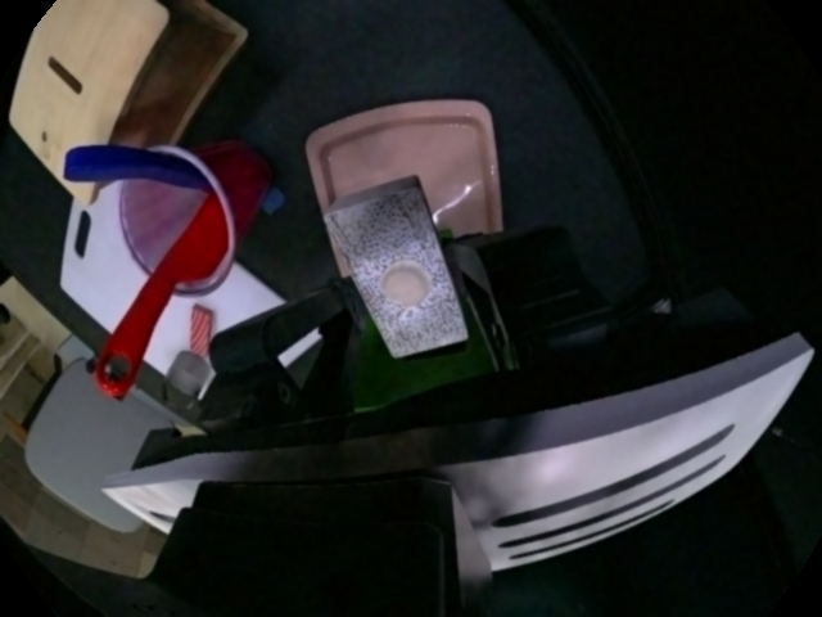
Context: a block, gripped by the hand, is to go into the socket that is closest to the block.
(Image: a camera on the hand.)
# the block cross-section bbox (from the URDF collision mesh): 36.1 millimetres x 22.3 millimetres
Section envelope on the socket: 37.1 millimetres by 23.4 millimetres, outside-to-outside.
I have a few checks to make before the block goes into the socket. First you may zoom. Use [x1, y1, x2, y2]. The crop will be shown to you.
[230, 90, 590, 450]
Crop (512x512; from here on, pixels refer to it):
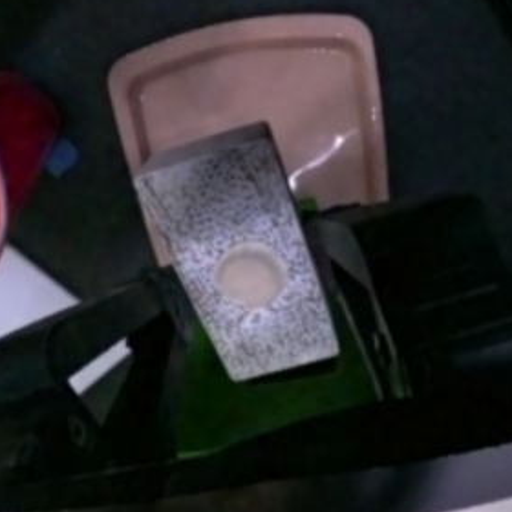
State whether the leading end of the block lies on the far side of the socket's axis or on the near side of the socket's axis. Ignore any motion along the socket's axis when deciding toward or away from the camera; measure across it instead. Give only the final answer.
Near side
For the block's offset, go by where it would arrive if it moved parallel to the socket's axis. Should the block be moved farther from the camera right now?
Yes
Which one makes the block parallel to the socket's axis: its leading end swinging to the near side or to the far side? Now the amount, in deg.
2.6° to the far side
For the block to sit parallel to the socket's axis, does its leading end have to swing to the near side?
No
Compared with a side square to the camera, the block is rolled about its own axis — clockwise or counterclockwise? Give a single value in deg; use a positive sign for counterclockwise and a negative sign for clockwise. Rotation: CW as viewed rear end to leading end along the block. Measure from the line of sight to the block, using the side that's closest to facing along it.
-11.3
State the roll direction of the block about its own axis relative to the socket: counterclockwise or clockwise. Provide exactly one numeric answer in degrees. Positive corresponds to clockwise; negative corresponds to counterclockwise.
0.8
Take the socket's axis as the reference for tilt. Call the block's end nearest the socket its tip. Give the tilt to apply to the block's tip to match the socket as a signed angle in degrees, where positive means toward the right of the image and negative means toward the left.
-8.0°
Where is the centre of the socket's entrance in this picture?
(287,358)
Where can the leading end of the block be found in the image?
(284,347)
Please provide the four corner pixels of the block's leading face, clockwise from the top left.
(235,341), (331,314), (340,354), (233,382)
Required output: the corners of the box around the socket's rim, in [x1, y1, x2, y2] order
[238, 330, 341, 388]
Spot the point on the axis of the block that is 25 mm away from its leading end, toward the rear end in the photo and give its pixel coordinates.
(260,288)
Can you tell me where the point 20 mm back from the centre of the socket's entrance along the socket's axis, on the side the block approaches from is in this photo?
(278,317)
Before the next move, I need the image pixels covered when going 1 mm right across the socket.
2.7
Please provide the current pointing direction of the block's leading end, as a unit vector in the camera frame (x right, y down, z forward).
[0.33, 0.77, 0.55]
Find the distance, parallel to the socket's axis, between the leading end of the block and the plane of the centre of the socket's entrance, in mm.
15.5 mm
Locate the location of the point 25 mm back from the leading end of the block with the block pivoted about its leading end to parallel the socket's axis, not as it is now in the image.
(271,287)
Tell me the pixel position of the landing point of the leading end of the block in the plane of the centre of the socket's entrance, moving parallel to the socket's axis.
(290,379)
